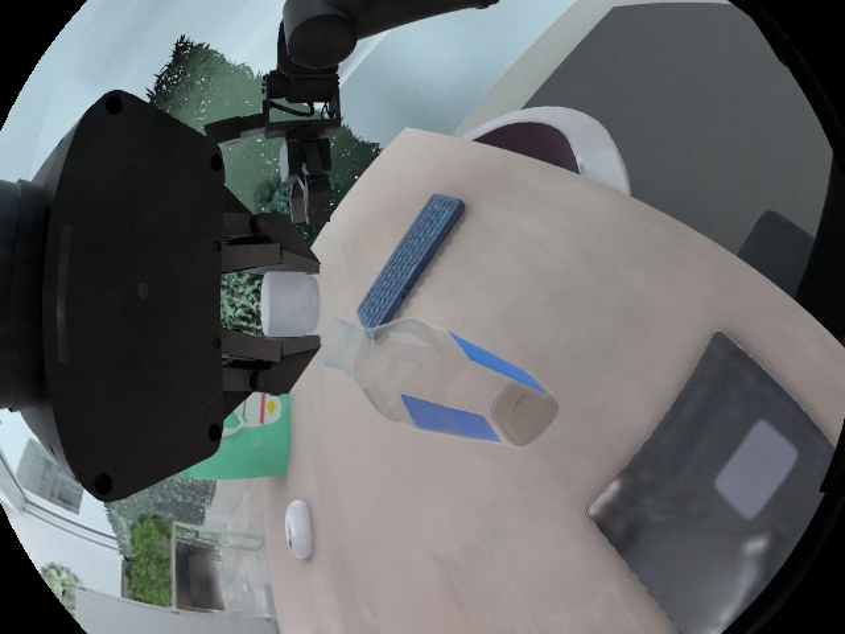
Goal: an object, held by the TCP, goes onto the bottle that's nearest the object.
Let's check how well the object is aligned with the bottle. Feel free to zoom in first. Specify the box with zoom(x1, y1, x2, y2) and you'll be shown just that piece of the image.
zoom(230, 230, 390, 390)
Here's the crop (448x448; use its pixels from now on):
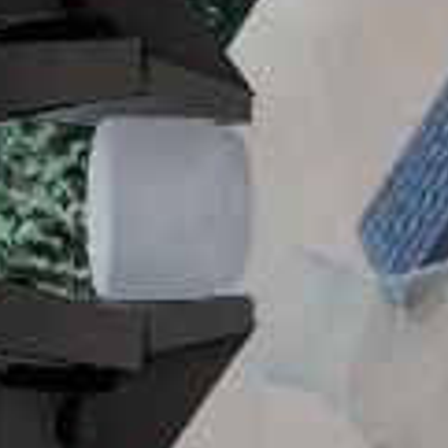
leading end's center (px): [229, 208]
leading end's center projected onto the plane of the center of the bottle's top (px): [313, 245]
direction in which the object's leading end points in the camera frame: [0.80, -0.01, 0.60]
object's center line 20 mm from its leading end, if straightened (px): [131, 164]
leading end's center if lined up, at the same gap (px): [201, 279]
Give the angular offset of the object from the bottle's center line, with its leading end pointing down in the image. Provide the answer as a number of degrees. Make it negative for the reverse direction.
-22
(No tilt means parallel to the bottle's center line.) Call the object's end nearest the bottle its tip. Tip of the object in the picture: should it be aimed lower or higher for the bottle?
lower
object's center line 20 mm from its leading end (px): [122, 208]
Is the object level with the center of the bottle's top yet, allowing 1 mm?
no
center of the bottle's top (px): [287, 314]
